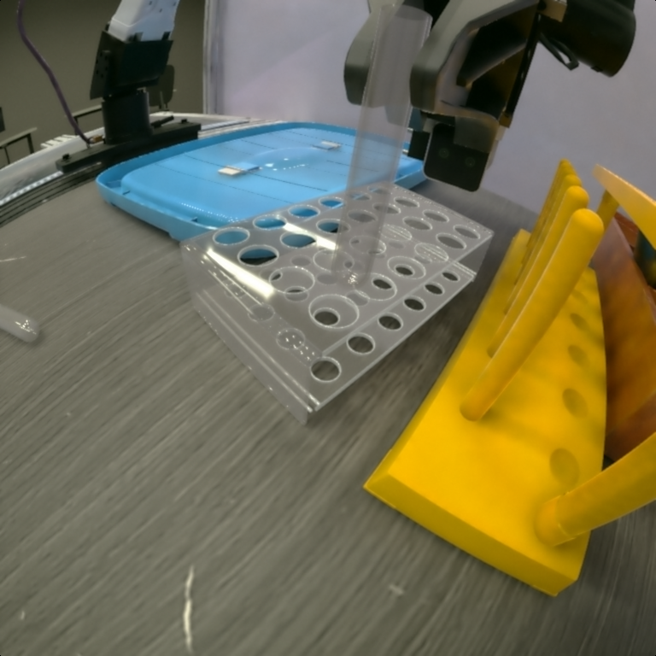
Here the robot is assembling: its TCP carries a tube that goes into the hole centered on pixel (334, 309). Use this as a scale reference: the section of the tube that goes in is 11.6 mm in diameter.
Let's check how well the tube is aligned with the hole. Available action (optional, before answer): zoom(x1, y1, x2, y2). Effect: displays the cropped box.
zoom(240, 160, 450, 370)
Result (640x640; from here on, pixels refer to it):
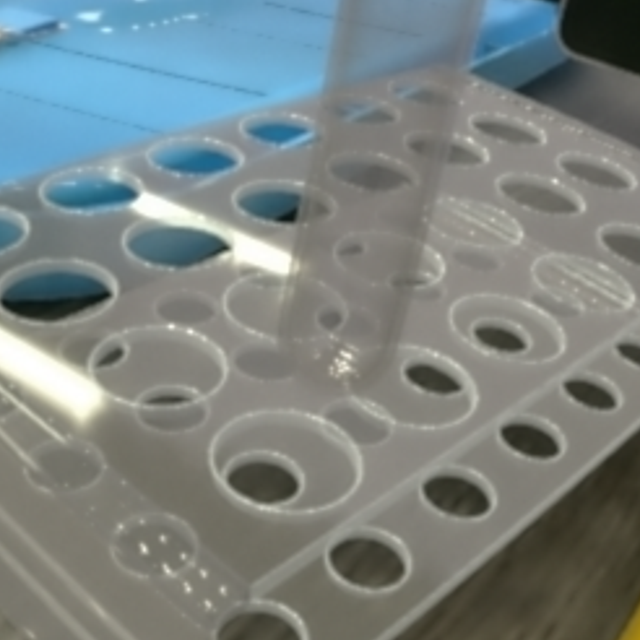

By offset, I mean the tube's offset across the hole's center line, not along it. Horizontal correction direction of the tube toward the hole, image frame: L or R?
L

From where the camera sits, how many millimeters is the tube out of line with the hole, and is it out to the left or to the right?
3 mm, to the right

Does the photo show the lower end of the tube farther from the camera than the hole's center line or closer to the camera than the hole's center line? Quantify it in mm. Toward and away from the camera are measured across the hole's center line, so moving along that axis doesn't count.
farther, 9 mm

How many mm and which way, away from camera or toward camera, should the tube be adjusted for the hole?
9 mm toward the camera.

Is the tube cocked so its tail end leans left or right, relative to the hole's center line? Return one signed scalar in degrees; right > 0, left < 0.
+3

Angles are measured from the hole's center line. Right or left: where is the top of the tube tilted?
right

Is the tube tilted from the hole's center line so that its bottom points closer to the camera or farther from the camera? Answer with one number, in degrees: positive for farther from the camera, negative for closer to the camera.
-5

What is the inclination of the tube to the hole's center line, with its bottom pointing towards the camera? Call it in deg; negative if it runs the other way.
+5
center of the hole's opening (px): [286, 457]
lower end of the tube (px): [326, 386]
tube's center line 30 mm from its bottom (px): [391, 94]
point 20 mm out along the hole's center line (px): [313, 273]
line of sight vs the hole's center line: 49°
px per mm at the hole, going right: 10.7
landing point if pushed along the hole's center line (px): [323, 404]
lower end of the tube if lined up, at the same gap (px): [289, 439]
